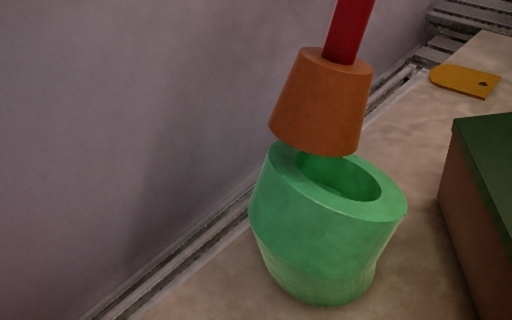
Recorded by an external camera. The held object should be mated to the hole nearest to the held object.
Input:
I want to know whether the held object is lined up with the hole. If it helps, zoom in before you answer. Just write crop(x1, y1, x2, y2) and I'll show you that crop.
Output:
crop(120, 0, 420, 300)
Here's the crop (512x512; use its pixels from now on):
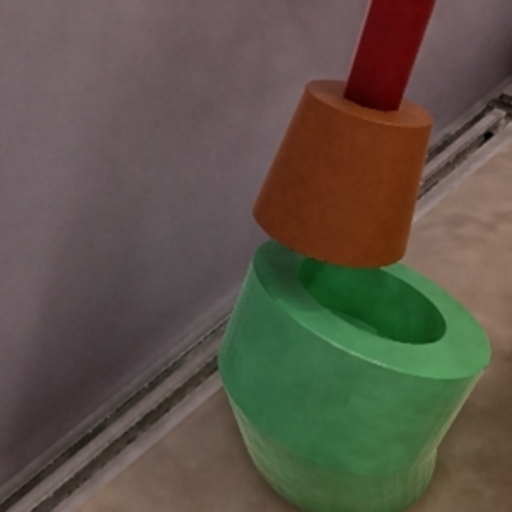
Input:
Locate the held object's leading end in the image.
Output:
(328, 226)
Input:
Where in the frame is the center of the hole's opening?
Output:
(371, 295)
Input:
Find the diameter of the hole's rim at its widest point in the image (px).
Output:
162 px
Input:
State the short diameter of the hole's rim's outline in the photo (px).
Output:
63 px
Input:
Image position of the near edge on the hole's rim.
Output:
(360, 329)
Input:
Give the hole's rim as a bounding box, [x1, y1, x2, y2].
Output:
[297, 255, 445, 344]
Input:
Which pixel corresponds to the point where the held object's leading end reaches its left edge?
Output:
(255, 200)
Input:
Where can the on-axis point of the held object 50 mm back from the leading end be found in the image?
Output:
(367, 106)
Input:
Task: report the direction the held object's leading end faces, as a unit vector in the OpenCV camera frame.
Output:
[-0.21, 0.84, 0.51]
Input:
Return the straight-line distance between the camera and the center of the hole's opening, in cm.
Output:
28.6 cm
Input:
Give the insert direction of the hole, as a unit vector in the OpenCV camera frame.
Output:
[-0.31, 0.84, 0.44]
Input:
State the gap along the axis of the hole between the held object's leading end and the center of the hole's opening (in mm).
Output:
24.9 mm
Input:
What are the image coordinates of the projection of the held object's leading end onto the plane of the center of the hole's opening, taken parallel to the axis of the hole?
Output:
(306, 277)
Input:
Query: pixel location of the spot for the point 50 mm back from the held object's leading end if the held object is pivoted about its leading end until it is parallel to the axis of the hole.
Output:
(379, 107)
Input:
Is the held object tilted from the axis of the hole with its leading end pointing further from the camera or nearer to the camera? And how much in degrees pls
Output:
further, 5 deg
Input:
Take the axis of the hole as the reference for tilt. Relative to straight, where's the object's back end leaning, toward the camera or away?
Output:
It's leaning toward the camera.
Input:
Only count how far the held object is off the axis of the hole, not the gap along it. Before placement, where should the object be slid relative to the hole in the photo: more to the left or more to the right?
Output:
It should be slid more to the right.
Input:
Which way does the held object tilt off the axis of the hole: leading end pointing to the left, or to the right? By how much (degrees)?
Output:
right, 4 deg
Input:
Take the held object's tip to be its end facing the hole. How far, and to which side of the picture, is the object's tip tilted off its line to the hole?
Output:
4° to the right
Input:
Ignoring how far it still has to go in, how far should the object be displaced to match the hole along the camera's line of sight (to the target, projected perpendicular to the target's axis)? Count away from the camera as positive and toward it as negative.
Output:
+10.2 mm
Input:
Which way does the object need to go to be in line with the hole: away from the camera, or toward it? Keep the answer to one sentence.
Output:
It needs to go away from the camera.
